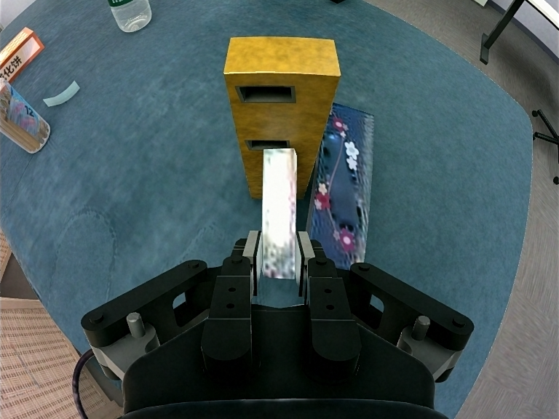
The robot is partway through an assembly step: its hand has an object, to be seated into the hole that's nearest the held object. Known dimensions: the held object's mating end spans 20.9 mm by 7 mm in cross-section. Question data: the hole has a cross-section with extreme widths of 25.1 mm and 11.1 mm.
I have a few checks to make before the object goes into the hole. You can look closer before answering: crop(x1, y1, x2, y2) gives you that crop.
crop(190, 130, 350, 290)
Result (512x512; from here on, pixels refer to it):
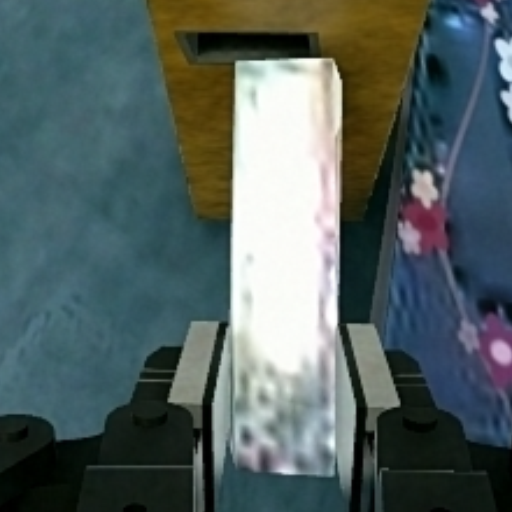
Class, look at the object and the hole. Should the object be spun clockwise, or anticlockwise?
clockwise
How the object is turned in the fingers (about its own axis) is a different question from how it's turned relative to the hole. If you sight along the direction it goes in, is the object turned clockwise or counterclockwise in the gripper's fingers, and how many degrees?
Counterclockwise, 7 degrees
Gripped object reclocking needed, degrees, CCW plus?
-7°
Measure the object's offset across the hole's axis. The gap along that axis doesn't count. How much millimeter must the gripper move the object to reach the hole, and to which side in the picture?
8 mm to the left
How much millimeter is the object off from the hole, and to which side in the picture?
8 mm to the right
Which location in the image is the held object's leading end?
(287, 65)
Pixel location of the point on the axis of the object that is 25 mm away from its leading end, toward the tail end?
(285, 185)
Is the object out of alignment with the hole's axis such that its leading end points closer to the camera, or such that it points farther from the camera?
closer
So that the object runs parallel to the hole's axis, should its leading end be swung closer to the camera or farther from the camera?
farther
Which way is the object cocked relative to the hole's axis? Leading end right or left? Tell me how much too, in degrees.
1° right
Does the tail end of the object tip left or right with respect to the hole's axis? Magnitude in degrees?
1° left
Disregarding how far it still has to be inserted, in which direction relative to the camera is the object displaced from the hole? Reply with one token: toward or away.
away
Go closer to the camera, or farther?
Closer.
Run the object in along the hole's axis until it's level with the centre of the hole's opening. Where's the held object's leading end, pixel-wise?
(287, 59)
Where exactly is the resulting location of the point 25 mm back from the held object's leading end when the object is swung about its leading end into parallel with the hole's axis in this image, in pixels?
(287, 178)
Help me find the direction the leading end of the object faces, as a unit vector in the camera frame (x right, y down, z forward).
[0.02, -0.99, 0.14]
